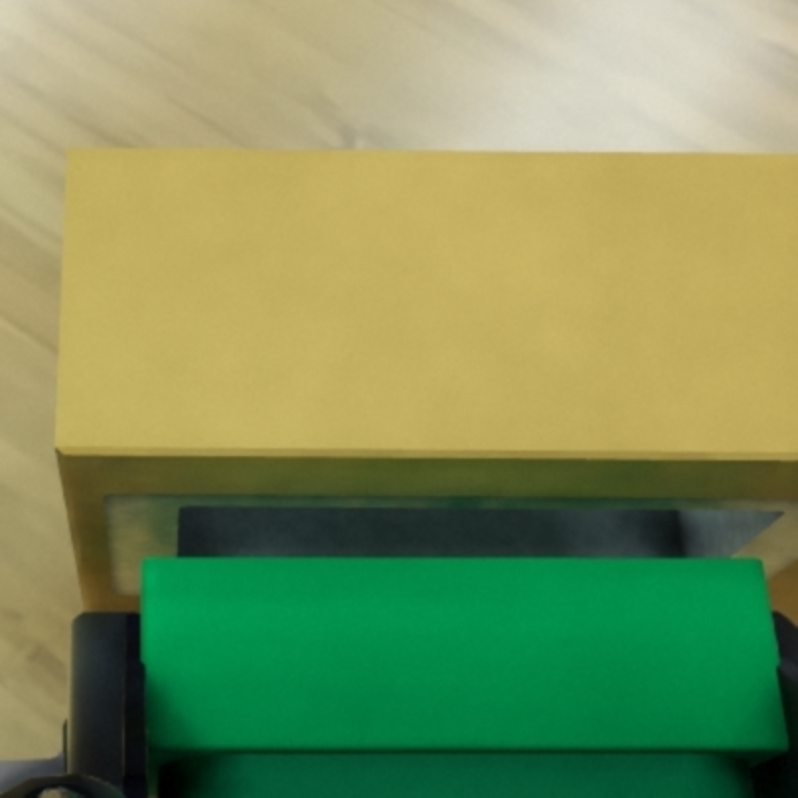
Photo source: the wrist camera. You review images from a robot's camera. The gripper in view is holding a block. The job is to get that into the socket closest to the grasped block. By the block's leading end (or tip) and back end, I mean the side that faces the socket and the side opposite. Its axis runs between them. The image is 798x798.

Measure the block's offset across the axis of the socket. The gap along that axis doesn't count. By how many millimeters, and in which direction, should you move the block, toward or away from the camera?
5.0 mm away from the camera

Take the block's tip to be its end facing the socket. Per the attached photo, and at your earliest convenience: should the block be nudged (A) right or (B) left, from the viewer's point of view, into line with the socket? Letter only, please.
A

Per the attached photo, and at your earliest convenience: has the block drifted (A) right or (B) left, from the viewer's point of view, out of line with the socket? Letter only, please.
B

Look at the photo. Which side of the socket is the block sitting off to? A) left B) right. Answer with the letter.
A
